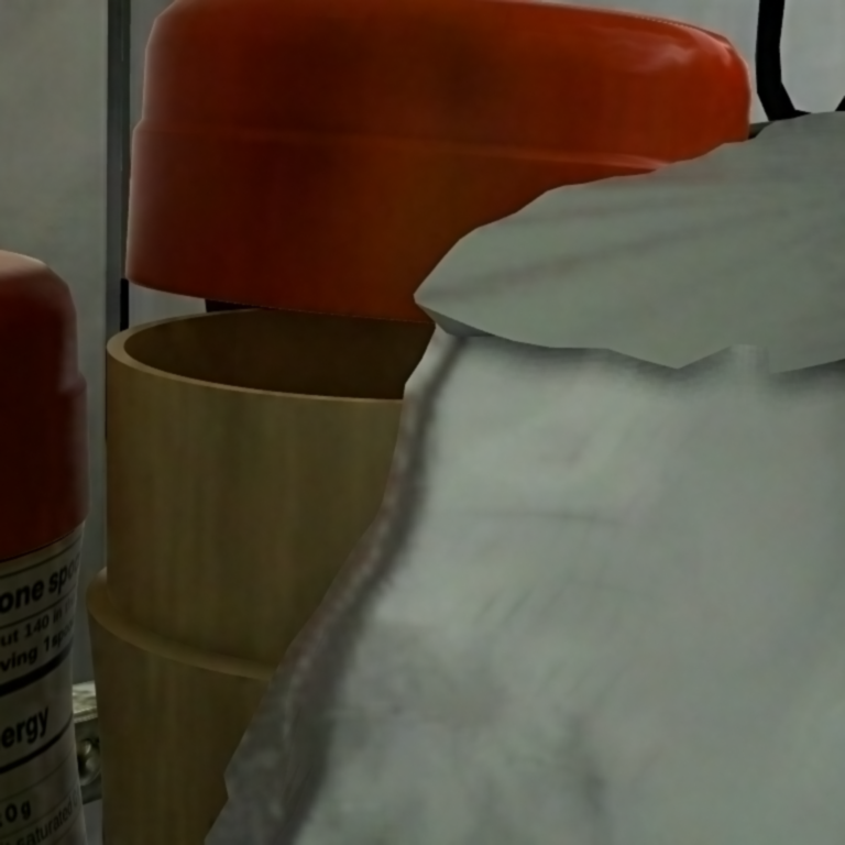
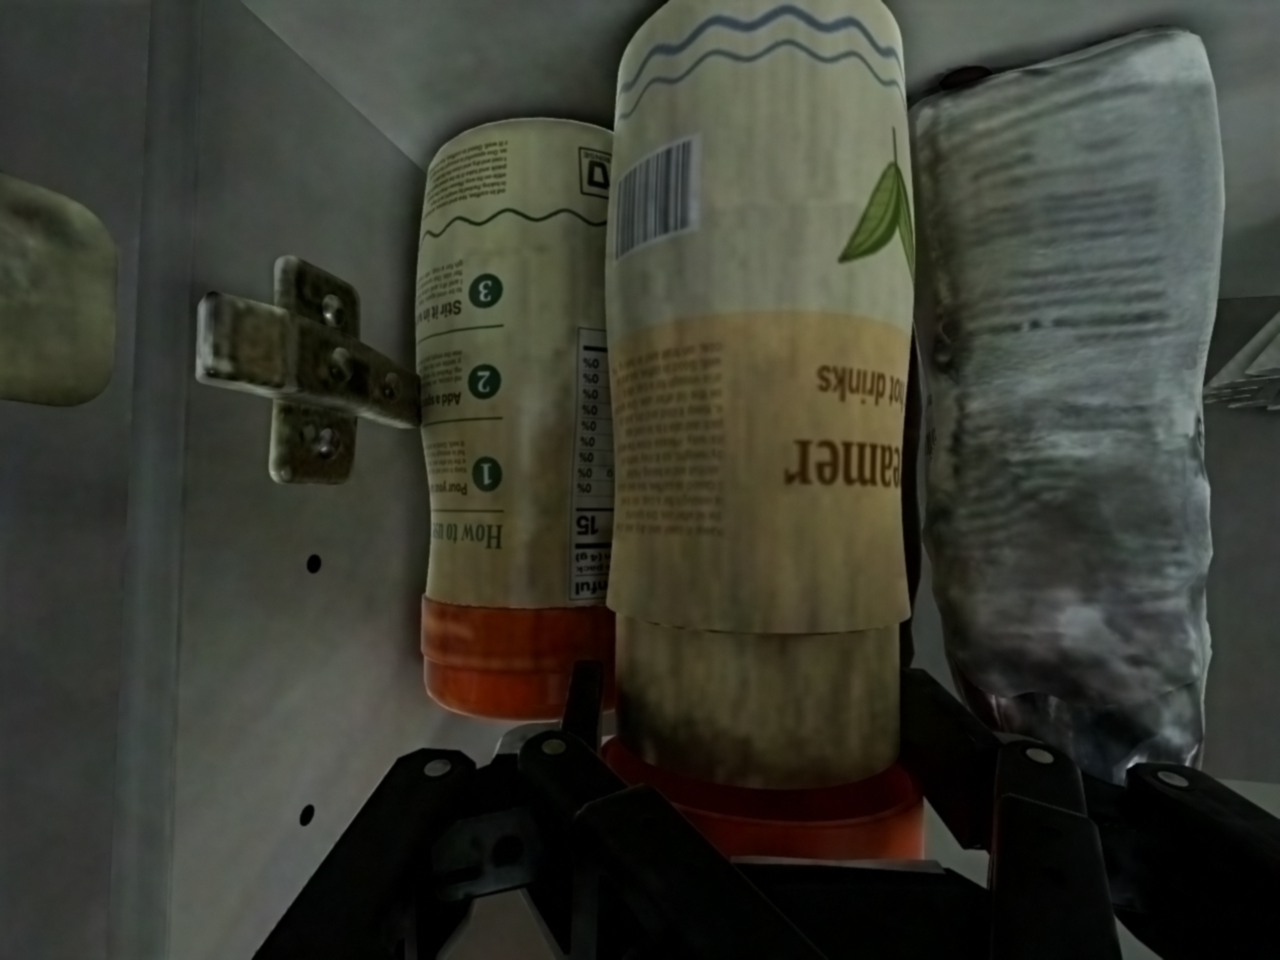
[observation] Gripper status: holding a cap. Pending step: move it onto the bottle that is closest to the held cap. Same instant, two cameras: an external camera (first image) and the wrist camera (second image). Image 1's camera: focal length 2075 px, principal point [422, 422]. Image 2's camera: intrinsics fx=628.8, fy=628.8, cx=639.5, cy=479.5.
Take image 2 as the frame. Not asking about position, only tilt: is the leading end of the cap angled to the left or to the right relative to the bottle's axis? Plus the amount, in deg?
right, 1.4 degrees
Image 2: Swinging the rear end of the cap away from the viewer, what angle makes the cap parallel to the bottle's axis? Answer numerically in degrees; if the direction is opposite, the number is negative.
4.7
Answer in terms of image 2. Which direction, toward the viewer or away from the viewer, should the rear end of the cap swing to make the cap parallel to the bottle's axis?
away
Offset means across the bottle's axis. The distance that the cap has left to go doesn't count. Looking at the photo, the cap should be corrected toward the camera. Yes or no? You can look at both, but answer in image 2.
No
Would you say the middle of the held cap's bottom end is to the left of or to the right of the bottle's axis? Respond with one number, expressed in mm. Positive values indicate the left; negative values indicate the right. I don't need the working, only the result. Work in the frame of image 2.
0.1
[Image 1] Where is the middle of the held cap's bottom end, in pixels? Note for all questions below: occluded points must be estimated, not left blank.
[433, 300]
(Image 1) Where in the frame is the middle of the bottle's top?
[397, 347]
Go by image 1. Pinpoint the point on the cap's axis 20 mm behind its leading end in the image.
[445, 135]
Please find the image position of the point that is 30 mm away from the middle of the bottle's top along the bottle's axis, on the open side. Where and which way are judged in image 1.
[405, 95]
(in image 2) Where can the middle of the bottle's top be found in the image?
[753, 727]
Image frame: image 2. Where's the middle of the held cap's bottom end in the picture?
[753, 758]
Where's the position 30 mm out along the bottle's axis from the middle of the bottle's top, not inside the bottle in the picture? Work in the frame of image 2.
[753, 851]
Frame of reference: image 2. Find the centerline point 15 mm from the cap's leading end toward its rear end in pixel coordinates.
[751, 825]
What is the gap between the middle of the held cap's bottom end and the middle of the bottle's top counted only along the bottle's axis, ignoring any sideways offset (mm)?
5.2 mm
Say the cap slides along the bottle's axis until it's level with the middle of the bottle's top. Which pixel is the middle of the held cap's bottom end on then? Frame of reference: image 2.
[753, 736]
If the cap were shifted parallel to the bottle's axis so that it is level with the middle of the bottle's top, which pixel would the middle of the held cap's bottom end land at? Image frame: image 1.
[431, 342]
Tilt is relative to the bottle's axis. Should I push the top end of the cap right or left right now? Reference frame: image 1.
Left
